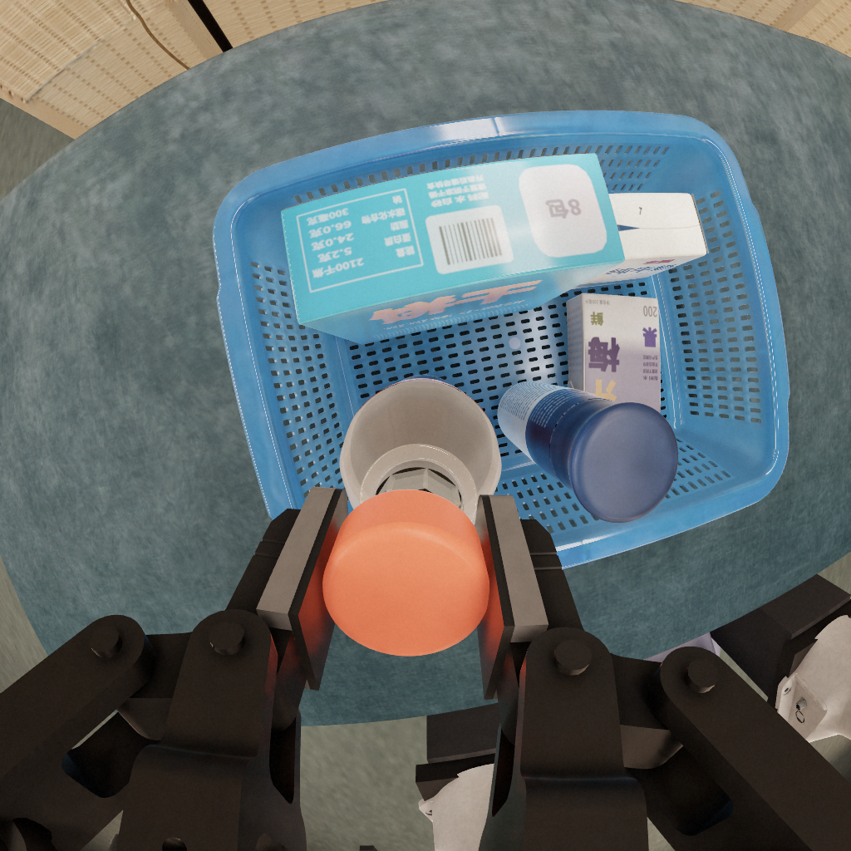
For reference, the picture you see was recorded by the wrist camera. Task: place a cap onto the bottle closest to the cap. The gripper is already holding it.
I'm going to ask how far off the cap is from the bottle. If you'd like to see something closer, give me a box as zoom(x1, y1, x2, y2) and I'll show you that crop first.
zoom(340, 410, 540, 610)
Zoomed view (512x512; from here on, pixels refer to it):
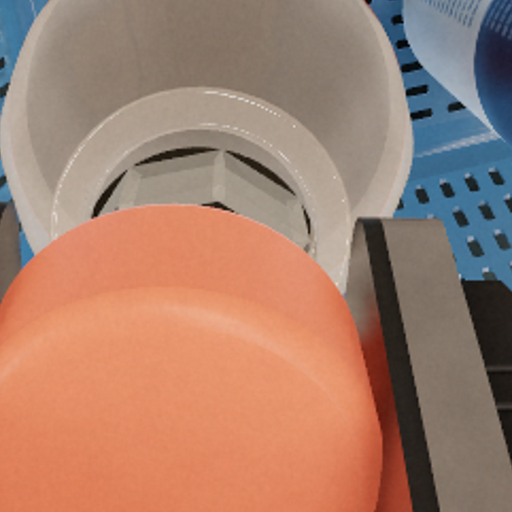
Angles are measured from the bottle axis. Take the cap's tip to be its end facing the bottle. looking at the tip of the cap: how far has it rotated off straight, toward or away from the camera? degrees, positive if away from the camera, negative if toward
-6°
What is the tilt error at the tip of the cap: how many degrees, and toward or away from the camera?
6° toward the camera
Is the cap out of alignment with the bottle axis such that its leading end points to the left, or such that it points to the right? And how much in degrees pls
1° left
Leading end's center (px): (175, 363)
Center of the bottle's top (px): (196, 311)
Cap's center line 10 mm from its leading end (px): (170, 435)
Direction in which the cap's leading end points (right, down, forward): [-0.01, -0.25, 0.97]
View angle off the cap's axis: 31°
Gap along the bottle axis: 11 mm
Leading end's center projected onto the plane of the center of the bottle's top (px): (179, 310)
